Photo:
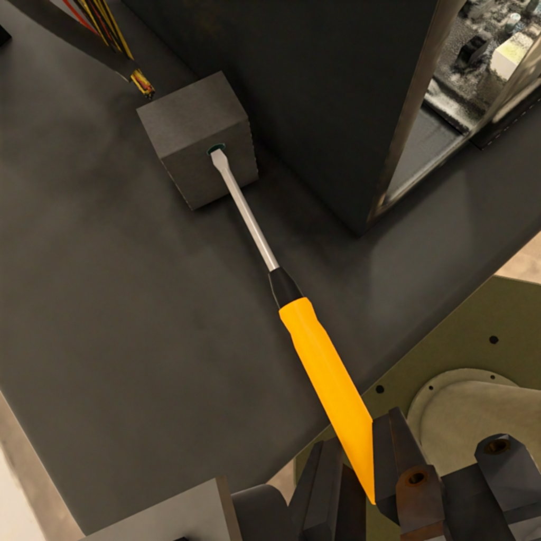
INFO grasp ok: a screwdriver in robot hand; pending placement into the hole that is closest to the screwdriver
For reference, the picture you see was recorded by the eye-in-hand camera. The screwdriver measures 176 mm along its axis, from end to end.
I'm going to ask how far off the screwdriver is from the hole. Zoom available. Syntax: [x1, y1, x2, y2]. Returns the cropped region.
[180, 90, 280, 190]
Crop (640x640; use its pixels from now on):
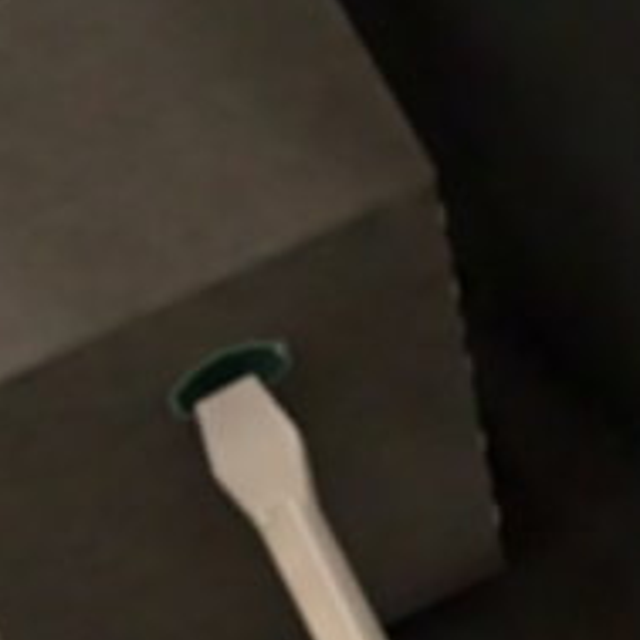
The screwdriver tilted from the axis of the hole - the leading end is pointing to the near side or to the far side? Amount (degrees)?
1.5 degrees to the far side
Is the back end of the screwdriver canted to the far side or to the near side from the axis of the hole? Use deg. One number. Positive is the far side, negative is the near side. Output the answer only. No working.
-1.5
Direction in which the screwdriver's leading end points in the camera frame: [-0.43, -0.86, 0.29]
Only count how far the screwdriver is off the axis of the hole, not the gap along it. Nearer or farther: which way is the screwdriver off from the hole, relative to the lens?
Nearer
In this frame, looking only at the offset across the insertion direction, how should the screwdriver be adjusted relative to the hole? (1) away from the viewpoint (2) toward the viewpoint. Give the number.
1
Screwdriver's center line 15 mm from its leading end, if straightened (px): (301, 536)
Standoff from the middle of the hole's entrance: 2.0 mm
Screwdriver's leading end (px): (225, 392)
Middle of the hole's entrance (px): (230, 379)
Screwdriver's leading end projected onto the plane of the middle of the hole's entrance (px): (215, 374)
